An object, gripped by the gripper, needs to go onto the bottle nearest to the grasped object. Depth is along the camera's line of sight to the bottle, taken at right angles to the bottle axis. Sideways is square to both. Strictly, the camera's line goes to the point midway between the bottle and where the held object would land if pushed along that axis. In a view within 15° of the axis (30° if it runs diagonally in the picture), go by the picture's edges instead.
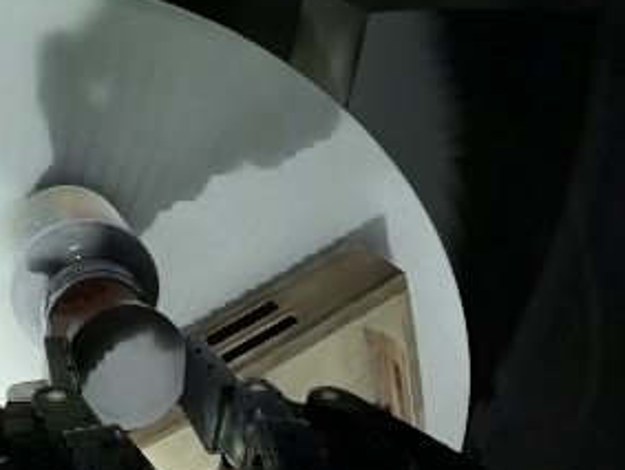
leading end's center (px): [120, 361]
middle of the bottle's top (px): [98, 325]
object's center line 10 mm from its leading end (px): [127, 368]
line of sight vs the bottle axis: 28°
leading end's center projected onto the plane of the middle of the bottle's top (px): [114, 346]
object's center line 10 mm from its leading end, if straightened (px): [126, 377]
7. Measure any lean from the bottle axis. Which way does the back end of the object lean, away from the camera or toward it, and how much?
Toward the camera, 16 degrees.
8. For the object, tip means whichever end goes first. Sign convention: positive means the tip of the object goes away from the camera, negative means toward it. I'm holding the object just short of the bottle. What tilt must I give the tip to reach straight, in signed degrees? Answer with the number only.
-16
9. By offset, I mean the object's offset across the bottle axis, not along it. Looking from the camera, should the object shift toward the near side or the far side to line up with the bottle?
Near side
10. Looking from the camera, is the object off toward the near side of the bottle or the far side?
Far side
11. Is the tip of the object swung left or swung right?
It's swung left.
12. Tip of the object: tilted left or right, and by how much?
Left by 6°
